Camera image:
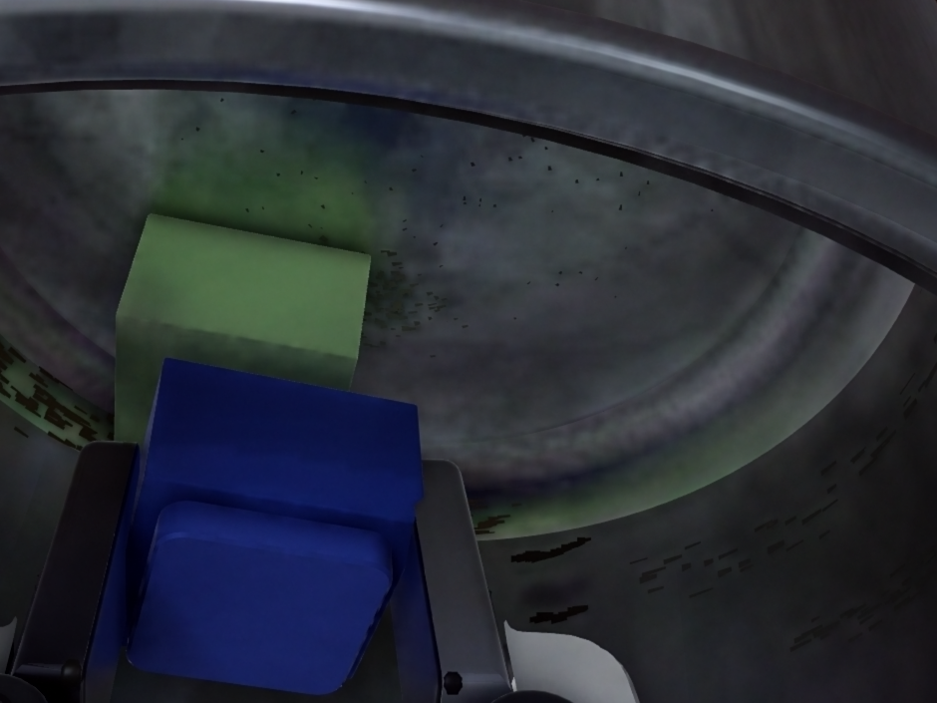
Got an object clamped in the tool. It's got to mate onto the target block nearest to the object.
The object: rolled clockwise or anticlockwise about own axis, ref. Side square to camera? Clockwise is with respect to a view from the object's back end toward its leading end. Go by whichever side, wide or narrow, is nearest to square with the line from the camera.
Clockwise

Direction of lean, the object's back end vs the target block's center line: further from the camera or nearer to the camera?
Nearer

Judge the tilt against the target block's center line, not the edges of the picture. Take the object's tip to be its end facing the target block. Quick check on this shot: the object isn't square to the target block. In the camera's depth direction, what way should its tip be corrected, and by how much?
Toward the camera, 8°

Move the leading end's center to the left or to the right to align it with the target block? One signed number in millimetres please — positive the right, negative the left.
-6.3

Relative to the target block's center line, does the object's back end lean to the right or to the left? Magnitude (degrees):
Right, 5°

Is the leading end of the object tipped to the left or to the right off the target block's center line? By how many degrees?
Left, 5°

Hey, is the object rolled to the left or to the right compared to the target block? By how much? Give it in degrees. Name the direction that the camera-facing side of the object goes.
Right, 6°

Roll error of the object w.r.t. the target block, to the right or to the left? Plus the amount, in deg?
Right, 6°

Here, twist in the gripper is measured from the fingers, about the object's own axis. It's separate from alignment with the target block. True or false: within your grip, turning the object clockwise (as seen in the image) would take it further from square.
True

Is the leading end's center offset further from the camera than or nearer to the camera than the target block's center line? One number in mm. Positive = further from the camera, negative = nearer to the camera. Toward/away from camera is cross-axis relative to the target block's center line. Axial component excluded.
-4.6
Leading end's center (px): (265, 465)
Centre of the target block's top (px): (227, 409)
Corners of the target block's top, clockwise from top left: (114, 312), (360, 357), (324, 493), (111, 456)
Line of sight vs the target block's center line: 53°
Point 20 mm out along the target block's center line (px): (200, 535)
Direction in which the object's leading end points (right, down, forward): [-0.02, -0.63, 0.78]
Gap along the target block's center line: 11.0 mm
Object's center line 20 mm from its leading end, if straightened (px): (239, 605)
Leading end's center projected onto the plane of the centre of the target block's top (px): (277, 398)
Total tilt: 9°
